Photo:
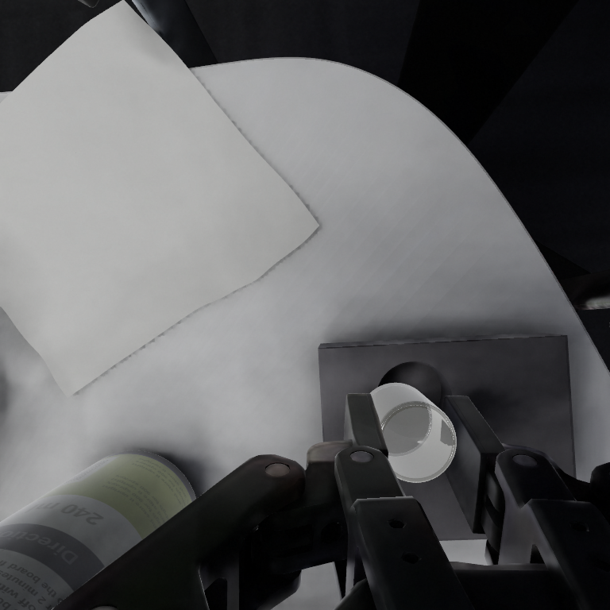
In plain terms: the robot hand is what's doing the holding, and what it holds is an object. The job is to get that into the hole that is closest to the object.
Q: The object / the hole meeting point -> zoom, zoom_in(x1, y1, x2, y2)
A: zoom_in(300, 320, 510, 530)
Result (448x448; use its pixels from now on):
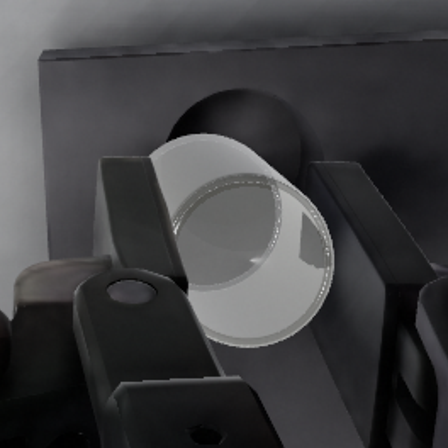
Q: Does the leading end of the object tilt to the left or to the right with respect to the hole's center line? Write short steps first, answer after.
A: Leading end at (203, 212)
30 mm back along its center line: (241, 254)
If it were straight, that would be at (227, 255)
The difference has a component of 14.7 px to the right
At about 7.84 px/mm, that's 14.7 / 7.84 = 1.9 mm
Its rear end leans asin(1.9 / 30) = 4° that way, so its leading end points to the left
Final answer: Left
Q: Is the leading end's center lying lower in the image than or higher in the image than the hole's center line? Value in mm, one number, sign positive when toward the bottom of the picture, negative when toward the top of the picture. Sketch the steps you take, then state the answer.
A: Leading end at (203, 212), hole at (242, 170)
Gap along the axis ≈ 2.1 mm
Pushed straight in, it lands at (202, 209)
Its miss has a component of 40.3 px toward the bottom of the picture
Scale that way ≈ 6.47 px/mm
Offset = 40.3 / 6.47 = 6.2 mm
Final answer: +6.2
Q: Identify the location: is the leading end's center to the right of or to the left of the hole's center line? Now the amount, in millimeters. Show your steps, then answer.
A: Leading end at (203, 212), hole at (242, 170)
Gap along the axis ≈ 2.1 mm
Pushed straight in, it lands at (202, 209)
Its miss has a component of 40.7 px to the left
Scale that way ≈ 6.51 px/mm
Offset = 40.7 / 6.51 = 6.3 mm
Final answer: 6.3 mm left
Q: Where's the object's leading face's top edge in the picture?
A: (203, 133)
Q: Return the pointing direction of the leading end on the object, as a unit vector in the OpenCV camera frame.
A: [0.00, 0.02, 1.00]
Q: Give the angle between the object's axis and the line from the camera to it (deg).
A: 14
